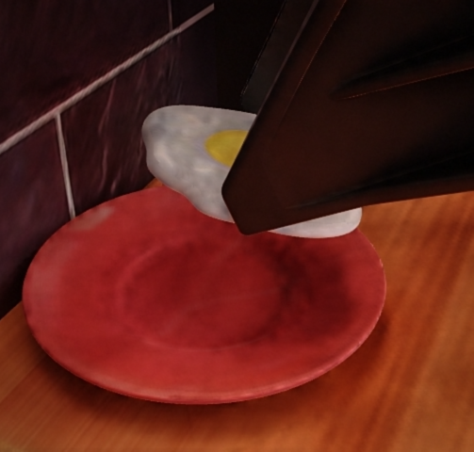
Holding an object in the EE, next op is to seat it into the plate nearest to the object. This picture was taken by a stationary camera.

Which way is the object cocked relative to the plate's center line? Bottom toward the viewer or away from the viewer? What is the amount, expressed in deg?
toward, 1°
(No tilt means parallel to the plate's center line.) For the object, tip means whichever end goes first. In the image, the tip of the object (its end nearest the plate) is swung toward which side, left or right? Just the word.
left
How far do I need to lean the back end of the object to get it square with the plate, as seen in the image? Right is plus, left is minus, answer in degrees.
-17°
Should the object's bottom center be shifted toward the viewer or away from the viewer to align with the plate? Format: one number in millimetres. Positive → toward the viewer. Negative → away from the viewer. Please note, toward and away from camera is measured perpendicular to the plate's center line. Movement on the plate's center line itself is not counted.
-1.4
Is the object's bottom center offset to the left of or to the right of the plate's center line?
right
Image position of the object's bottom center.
(245, 175)
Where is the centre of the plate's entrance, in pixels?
(204, 267)
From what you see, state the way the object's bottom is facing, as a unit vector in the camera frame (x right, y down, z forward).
[-0.22, 0.83, 0.51]
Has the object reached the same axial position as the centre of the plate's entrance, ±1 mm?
no
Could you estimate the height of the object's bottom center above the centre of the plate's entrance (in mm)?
28.4 mm
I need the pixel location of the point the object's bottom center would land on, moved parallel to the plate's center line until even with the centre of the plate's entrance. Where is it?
(246, 269)
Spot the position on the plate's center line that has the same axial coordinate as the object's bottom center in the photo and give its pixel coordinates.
(199, 174)
